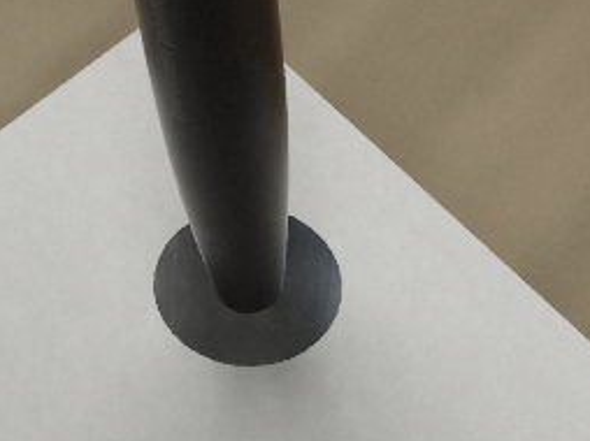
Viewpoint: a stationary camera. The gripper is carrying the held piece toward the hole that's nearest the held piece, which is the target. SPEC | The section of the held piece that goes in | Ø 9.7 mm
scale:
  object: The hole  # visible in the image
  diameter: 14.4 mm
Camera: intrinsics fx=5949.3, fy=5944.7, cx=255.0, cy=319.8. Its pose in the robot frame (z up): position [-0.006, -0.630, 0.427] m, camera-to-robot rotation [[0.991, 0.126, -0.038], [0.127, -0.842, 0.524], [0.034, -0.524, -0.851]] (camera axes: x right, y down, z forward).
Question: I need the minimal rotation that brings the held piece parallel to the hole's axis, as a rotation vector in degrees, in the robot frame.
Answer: [-3, 6, 0]

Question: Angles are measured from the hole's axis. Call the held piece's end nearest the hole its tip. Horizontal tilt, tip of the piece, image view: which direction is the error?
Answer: Right

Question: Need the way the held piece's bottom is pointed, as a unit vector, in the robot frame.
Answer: [0.10, 0.05, -0.99]

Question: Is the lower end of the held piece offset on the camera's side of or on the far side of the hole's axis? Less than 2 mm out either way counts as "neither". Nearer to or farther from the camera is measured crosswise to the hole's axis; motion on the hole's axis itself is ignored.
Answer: neither

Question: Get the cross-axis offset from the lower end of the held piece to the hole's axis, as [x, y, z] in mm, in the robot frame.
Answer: [-0.1, 0.0, 0.0]

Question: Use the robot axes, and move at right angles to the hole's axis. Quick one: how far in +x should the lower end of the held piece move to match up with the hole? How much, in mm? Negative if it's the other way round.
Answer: 0

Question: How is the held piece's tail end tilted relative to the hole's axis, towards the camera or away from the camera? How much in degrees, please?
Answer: towards, 2°

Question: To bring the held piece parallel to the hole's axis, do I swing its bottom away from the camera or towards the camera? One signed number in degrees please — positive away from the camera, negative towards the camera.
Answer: -2

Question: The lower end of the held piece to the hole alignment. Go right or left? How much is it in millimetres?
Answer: 0 mm

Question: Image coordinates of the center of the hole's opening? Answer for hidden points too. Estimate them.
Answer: [247, 285]

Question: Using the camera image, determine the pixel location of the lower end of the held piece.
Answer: [249, 283]

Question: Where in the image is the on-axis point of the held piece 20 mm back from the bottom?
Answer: [228, 147]

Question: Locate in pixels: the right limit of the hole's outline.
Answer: [342, 291]

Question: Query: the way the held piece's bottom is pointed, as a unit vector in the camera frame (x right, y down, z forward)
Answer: [0.07, 0.49, 0.87]

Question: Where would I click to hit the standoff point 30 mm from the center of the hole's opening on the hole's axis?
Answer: [261, 65]

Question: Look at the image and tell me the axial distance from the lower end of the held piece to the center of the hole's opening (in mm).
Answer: 0 mm

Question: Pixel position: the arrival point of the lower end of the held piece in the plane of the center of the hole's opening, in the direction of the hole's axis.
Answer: [249, 286]

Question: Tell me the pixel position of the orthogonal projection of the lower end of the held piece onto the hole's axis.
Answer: [248, 283]

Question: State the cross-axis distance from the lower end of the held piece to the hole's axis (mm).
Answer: 0 mm

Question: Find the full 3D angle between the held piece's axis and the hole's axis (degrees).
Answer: 7°
